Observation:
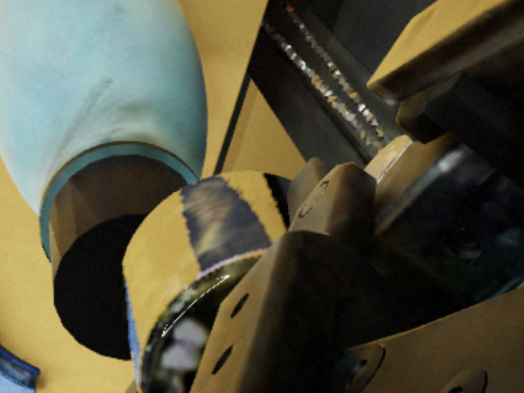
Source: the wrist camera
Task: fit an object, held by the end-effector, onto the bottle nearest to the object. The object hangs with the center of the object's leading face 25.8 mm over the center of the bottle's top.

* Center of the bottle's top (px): (139, 290)
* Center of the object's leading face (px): (235, 279)
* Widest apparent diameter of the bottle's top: 172 px
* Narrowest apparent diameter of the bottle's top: 147 px
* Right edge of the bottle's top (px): (222, 265)
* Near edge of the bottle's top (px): (114, 216)
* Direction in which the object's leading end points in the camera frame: [-0.15, -0.50, 0.85]
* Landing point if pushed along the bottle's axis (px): (208, 212)
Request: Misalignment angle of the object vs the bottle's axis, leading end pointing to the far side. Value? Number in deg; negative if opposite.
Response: +1
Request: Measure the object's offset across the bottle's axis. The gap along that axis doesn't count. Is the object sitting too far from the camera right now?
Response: No
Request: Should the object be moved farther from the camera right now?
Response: Yes
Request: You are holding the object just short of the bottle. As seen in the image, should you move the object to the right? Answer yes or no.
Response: No
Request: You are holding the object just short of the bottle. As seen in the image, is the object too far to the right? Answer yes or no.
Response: Yes
